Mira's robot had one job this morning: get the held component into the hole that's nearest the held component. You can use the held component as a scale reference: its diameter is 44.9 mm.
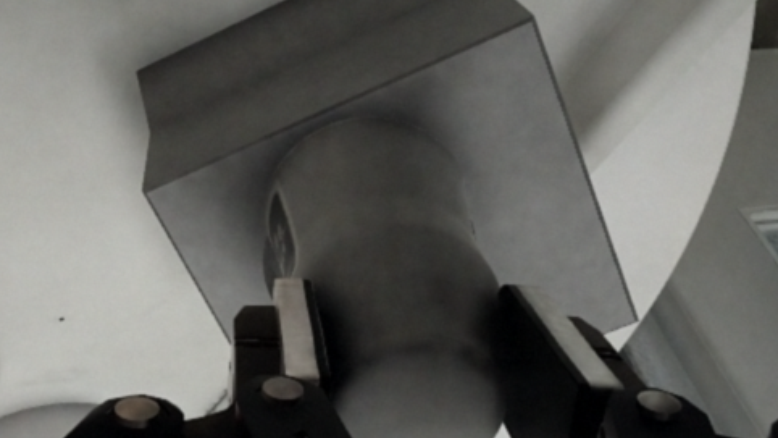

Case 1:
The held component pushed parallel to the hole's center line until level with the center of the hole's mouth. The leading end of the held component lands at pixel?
[364, 207]
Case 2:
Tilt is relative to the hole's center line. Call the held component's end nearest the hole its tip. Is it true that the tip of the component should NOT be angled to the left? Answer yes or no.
no
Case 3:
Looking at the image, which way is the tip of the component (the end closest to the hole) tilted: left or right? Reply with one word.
right
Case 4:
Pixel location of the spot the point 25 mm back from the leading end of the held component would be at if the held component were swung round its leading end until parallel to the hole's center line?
[383, 266]
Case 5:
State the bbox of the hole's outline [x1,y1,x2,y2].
[263, 162, 476, 348]
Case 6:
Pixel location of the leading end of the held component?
[365, 209]
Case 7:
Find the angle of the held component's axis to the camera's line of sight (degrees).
29
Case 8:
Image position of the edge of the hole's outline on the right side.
[473, 228]
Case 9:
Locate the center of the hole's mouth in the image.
[369, 259]
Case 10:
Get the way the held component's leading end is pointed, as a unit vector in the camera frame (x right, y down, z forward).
[0.02, -0.45, 0.89]
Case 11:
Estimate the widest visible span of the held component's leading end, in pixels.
204
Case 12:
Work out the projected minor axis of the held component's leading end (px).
176
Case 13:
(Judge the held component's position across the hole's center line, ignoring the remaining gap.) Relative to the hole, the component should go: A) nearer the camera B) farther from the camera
B
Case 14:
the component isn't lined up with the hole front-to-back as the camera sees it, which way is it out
forward, toward the camera
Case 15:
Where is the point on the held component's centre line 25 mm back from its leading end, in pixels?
[380, 268]
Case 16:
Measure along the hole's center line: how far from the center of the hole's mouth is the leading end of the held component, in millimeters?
1.0 mm
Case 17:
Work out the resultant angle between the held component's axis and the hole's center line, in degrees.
2
